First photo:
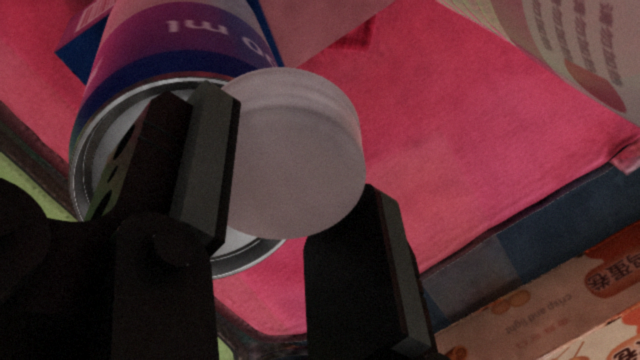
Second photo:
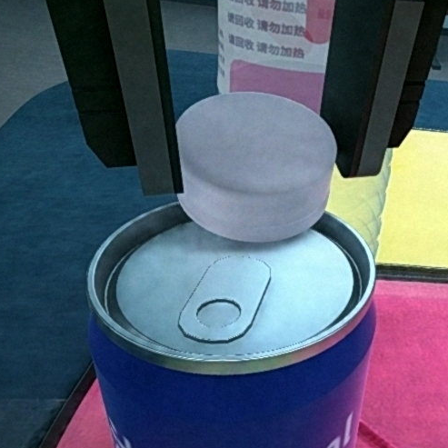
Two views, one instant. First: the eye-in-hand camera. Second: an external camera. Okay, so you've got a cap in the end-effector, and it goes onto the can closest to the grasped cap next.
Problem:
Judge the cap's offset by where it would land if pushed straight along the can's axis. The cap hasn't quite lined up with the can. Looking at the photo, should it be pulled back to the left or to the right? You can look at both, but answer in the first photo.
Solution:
It should be pulled back to the left.

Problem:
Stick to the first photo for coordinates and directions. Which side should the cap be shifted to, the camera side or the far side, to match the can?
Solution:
The far side, 10.4 mm.

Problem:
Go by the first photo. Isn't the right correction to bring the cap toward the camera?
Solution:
No

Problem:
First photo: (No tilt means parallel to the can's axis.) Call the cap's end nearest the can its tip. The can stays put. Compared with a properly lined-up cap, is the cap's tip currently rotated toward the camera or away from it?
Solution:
The tip is rotated 10° toward the camera.

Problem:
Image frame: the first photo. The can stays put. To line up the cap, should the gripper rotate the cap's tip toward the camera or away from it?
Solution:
Rotate the tip 10° away from the camera.

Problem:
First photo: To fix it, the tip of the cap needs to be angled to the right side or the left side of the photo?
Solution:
It needs to be angled to the left side.

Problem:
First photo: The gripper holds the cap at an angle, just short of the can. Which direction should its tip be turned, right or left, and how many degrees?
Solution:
Left, 10 degrees

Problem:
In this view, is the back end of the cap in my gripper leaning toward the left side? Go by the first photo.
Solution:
Yes
